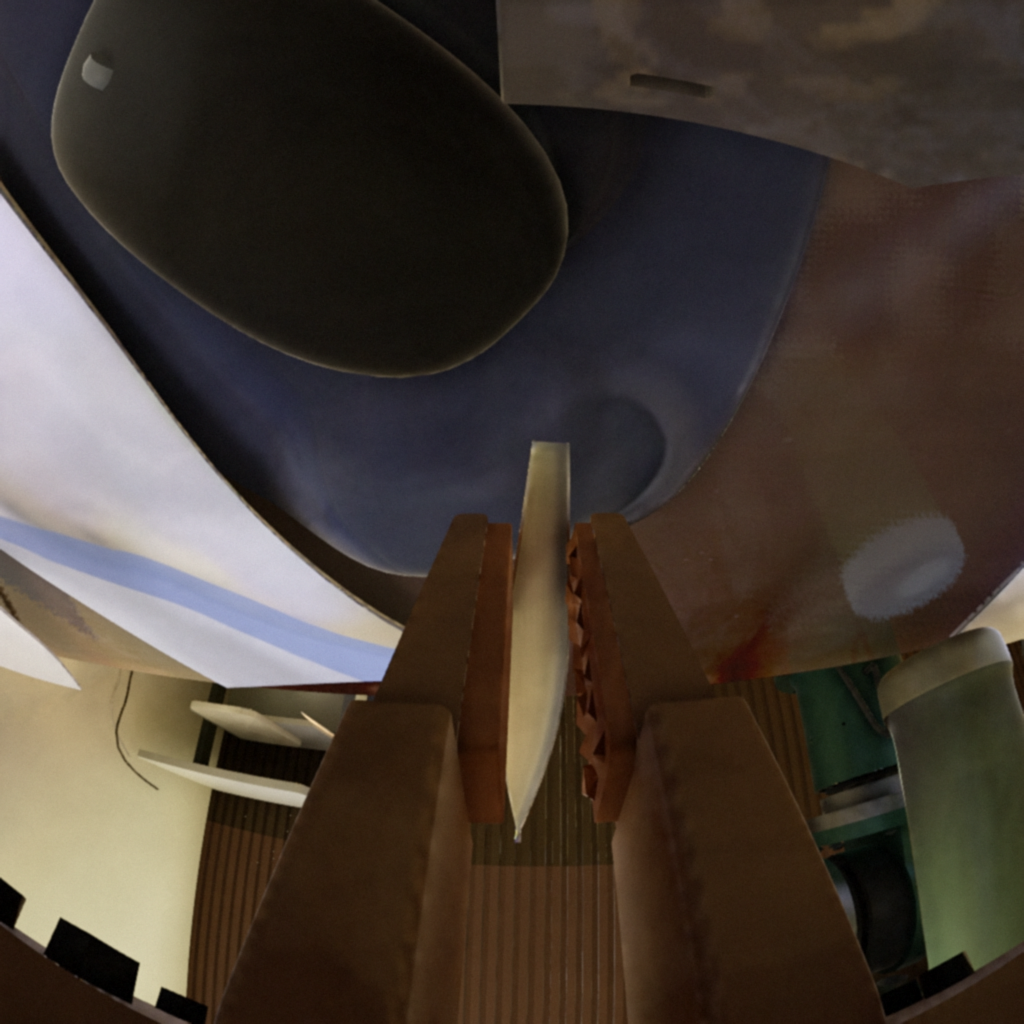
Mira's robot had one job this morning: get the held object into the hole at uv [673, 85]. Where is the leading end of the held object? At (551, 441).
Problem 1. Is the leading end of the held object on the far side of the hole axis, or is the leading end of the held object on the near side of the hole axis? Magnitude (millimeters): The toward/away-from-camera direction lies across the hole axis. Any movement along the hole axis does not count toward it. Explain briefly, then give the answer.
Leading end at (551, 441), hole at (673, 85)
Gap along the axis ≈ 40.4 mm
Pushed straight in, it lands at (560, 115)
Its miss has a component of 35.6 px to the far side
Scale that way ≈ 3.34 px/mm
Offset = 35.6 / 3.34 = 10.7 mm
=> far side, 10.7 mm
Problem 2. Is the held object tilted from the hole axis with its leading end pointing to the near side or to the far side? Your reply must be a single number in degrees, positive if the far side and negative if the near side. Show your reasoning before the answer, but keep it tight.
Leading end at (551, 441)
50 mm back along its center line: (525, 762)
If it were straight, that would be at (534, 729)
The difference has a component of 36.6 px to the near side
At about 4.47 px/mm, that's 36.6 / 4.47 = 8.2 mm
Its rear end leans asin(8.2 / 50) = 9° that way, so its leading end points to the far side
=> 9
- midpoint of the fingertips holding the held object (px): (538, 561)
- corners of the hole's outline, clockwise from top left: (632, 72), (721, 88), (709, 99), (625, 85)
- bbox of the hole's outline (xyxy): [625, 72, 721, 99]
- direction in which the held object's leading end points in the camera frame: [0.05, -0.97, -0.24]
